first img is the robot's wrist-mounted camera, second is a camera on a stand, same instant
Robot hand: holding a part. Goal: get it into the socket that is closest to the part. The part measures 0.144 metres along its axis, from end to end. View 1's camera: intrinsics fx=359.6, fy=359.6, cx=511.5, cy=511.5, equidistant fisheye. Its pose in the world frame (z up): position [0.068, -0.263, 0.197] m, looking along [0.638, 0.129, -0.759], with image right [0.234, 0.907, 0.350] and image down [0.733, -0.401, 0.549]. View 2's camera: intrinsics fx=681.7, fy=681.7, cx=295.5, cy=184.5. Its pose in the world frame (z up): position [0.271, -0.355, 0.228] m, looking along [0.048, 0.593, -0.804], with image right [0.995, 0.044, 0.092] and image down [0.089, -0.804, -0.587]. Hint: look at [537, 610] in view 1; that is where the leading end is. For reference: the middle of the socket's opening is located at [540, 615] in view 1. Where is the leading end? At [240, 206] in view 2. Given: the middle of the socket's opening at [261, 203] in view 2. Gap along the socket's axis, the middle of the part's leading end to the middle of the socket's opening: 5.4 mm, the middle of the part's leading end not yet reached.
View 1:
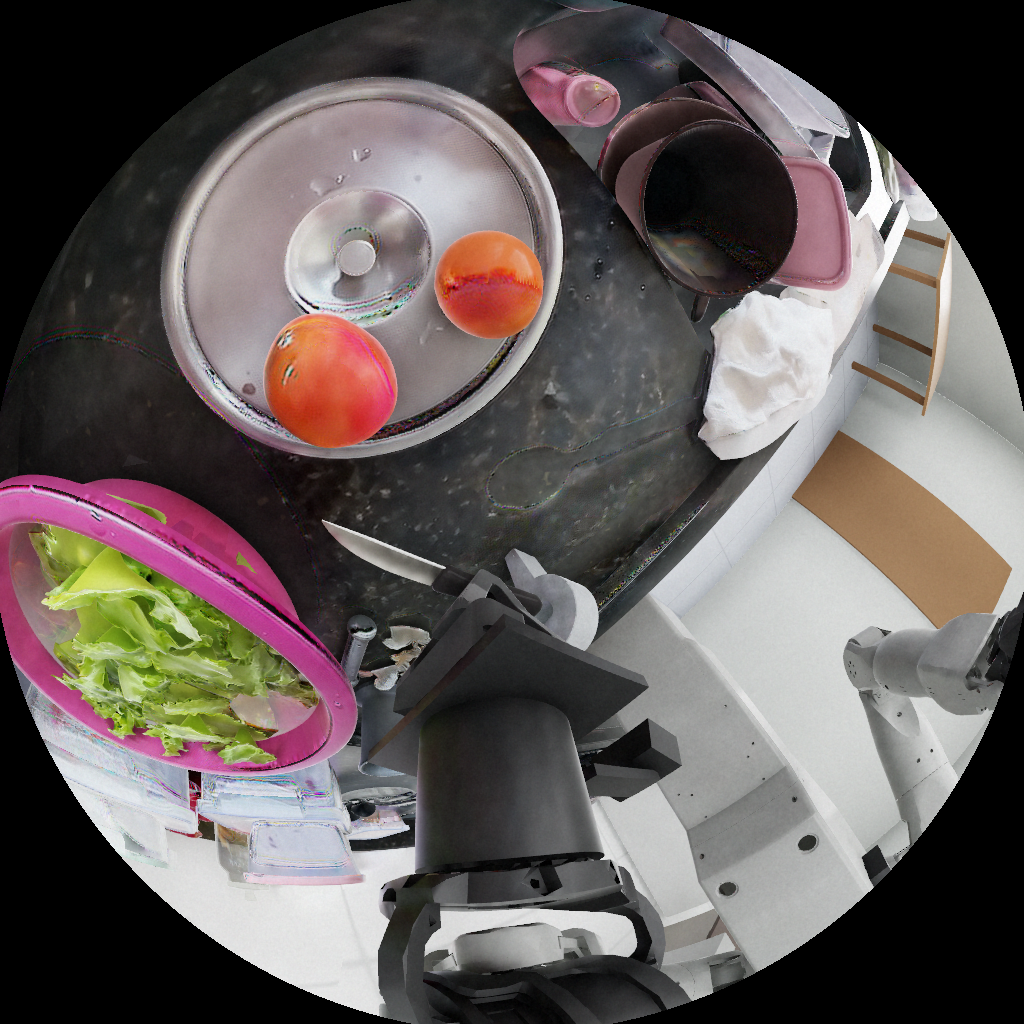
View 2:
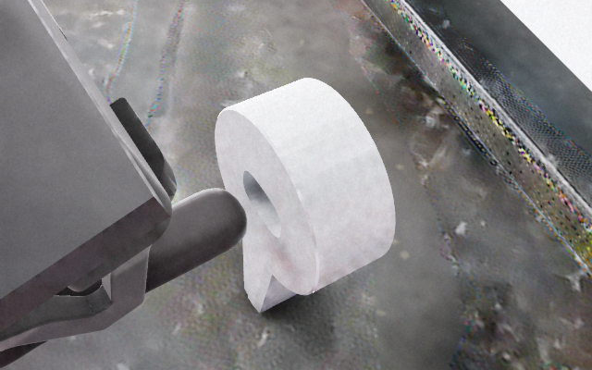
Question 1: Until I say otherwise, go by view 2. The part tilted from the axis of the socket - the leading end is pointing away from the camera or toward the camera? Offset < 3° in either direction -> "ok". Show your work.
If it were straight, the part would be seen about 73° from end-on
It's seen about 75° from end-on
Its back end leans 75 - 73 = 2° away from the camera, so its leading end points toward the camera
Final answer: ok
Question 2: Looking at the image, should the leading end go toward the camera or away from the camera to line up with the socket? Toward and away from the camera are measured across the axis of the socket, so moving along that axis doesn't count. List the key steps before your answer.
View 2: leading end at [240, 206], socket at [261, 203]
View 1: leading end at [537, 610], socket at [540, 615]
Let g be the gap along the axis, d the offset away from view 2's camera, and s the offset downward in view 2
s ≈ -1.7 mm
In view 2 it looks 5.8 mm out along the axis: 0.95 g + 0.32 d = 5.8
In view 1 it looks -2.8 mm across the axis (down is positive): -0.92 d + 0.4 s = -2.8
Solving: g = 5.3 mm, d = 2.3 mm
Final answer: Toward
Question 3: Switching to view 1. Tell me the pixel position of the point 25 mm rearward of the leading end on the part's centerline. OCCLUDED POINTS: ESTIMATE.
[508, 600]
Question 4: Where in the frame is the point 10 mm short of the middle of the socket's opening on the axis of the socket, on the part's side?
[530, 612]
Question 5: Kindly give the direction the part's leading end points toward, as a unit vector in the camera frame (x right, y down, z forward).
[0.74, 0.39, 0.54]
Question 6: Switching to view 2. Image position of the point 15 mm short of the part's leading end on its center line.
[194, 230]
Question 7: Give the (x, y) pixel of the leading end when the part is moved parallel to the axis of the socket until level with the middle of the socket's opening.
[256, 199]
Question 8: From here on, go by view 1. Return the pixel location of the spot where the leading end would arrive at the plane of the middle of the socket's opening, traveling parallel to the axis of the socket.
[542, 611]
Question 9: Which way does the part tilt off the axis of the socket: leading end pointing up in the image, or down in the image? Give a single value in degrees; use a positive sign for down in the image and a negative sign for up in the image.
+1
